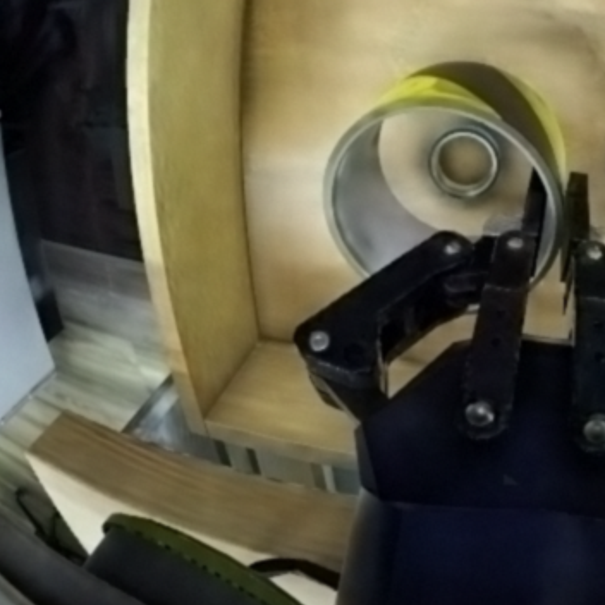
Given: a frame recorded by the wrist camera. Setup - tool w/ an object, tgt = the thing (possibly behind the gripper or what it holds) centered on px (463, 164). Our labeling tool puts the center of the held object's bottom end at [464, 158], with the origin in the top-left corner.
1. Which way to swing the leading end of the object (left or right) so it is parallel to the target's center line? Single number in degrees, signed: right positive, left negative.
-6
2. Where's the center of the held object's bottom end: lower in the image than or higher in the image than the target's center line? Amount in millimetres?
Higher, 7.0 mm
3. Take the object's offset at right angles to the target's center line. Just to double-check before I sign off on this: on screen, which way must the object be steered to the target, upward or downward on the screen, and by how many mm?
Downward, 7.0 mm
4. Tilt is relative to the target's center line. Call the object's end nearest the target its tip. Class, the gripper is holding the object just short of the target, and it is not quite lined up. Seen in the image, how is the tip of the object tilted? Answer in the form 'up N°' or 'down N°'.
up 11°
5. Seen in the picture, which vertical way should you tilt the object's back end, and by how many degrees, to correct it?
Up, 11°
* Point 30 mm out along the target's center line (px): [457, 181]
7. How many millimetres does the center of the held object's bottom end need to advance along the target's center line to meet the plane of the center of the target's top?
Can't tell exactly when looking along the axis: about 9 to 34 mm. A side view would settle it.
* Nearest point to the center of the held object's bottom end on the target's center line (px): [459, 174]
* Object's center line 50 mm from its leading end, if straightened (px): [451, 191]
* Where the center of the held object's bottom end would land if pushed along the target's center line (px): [468, 149]
